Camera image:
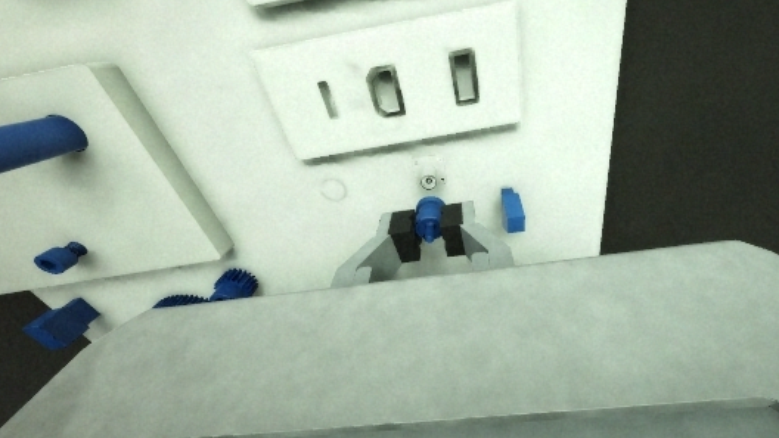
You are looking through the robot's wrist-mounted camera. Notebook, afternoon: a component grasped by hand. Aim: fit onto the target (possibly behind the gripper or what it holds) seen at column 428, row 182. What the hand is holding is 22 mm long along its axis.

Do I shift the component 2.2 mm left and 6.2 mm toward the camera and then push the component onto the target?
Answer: Not yet. Tilt the component's tail end 8° toward the camera, pivoting on its leading end. Then make that move, and guide it straight on.
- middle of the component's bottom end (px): (431,208)
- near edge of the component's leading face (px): (432,195)
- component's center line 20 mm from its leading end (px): (429,236)
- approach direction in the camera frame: [-0.03, -0.50, 0.87]
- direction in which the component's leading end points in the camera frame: [-0.01, -0.62, 0.78]
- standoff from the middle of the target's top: 15.8 mm
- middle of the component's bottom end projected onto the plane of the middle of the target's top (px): (432,193)
